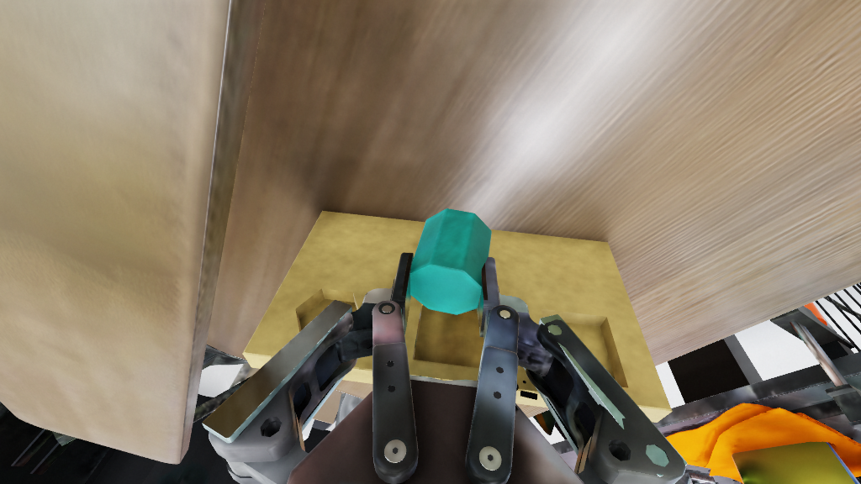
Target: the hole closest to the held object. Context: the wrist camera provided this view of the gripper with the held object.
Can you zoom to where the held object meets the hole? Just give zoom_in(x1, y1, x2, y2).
zoom_in(340, 210, 540, 410)
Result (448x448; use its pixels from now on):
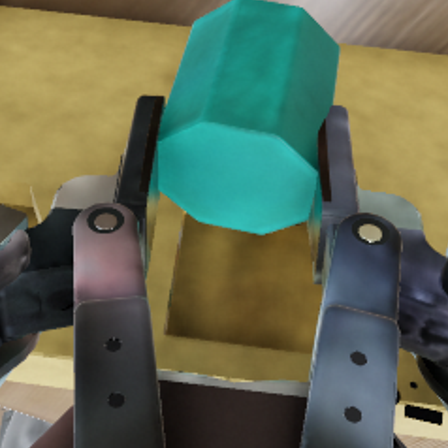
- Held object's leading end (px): (244, 162)
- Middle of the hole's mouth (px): (252, 265)
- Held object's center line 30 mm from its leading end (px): (255, 82)
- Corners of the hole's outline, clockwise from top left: (186, 189), (328, 206), (329, 356), (162, 334)
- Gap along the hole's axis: 20 mm
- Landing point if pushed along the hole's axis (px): (238, 210)
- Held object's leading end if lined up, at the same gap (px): (259, 218)

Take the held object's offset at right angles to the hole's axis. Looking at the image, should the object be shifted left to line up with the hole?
No

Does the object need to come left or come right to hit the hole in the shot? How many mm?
Right, 6 mm

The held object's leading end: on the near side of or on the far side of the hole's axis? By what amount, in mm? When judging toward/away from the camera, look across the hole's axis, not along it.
Far side, 17 mm

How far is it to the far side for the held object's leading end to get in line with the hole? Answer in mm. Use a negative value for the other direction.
-17

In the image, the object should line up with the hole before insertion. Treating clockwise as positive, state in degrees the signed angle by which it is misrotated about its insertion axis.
+5°

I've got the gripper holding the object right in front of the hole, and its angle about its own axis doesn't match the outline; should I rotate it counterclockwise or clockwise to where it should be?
Rotate it 5° counterclockwise.

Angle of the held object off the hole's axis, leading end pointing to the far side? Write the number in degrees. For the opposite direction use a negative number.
3

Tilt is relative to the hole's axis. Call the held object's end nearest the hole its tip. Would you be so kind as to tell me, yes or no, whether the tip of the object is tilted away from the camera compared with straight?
Yes

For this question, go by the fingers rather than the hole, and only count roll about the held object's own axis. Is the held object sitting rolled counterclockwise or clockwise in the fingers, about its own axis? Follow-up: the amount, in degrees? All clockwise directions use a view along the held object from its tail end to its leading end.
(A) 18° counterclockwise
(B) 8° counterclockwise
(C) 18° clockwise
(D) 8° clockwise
D
